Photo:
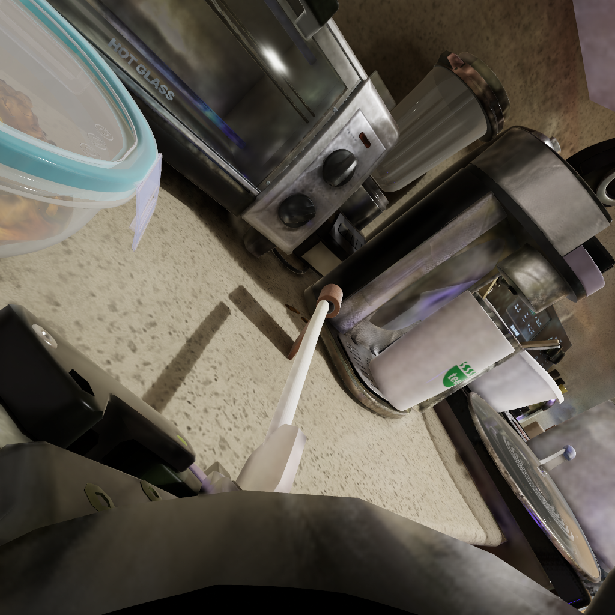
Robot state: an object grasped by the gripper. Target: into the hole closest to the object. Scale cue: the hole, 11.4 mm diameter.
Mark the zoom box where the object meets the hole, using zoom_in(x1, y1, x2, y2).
zoom_in(280, 250, 380, 350)
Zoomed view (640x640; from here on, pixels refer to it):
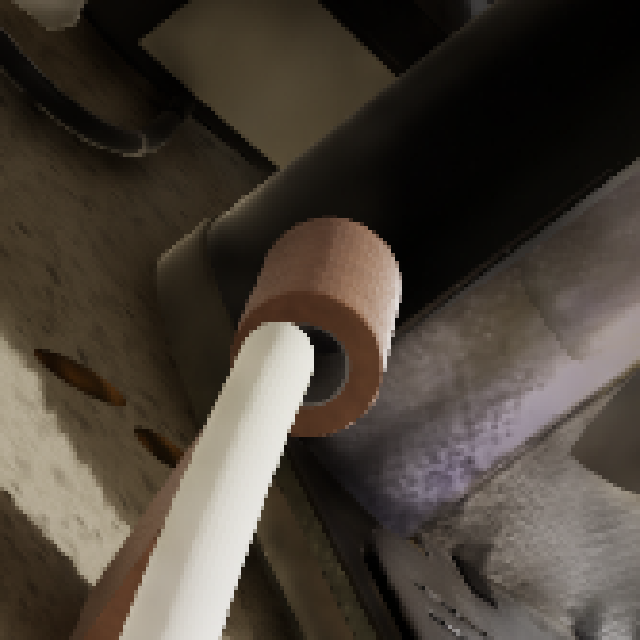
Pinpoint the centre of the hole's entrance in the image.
(305, 365)
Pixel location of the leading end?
(280, 352)
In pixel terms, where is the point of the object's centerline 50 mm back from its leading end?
(210, 496)
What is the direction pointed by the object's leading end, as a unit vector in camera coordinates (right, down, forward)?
[0.20, -0.34, 0.92]
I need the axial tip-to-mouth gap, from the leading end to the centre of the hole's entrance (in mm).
13.9 mm
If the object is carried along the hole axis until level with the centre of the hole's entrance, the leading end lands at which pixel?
(291, 322)
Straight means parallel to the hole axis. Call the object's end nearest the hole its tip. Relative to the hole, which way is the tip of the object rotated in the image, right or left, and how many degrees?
Right, 3 degrees
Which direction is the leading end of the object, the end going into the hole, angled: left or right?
right
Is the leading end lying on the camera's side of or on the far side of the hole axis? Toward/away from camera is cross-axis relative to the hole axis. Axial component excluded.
camera's side
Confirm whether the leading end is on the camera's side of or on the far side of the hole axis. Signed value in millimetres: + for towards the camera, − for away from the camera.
5.3
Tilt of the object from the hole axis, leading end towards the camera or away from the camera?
towards
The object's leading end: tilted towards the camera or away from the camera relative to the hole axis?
towards
